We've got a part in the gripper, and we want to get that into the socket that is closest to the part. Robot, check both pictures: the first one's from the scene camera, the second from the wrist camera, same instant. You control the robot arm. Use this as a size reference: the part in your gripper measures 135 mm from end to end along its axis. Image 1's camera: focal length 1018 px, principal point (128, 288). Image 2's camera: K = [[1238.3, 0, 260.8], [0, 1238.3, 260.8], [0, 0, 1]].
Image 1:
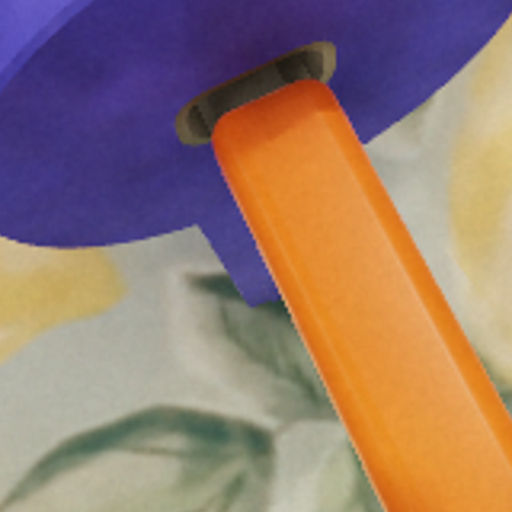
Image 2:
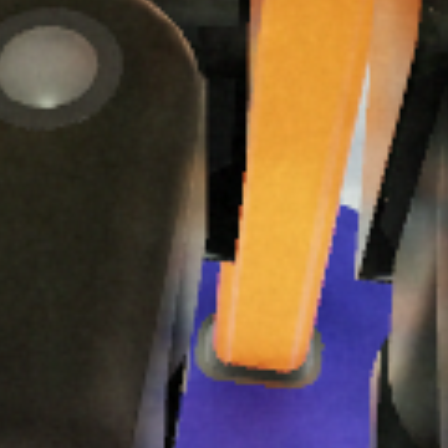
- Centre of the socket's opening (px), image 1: (255, 96)
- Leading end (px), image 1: (263, 106)
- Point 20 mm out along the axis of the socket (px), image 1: (357, 297)
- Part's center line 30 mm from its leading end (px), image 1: (425, 423)
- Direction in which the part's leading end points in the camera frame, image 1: [-0.36, -0.86, 0.37]
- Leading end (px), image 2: (259, 350)
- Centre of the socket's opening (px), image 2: (259, 348)
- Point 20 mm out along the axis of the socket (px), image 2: (273, 240)
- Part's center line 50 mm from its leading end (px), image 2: (304, 50)
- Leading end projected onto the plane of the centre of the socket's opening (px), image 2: (258, 358)
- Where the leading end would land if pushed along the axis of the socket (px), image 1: (254, 88)
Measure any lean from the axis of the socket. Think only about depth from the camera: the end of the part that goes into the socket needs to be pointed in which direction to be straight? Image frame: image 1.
Toward the camera
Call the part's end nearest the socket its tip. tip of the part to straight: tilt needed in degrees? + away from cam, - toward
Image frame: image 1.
-5°
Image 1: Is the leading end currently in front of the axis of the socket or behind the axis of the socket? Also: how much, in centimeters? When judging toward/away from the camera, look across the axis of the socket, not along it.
In front, 0.15 cm
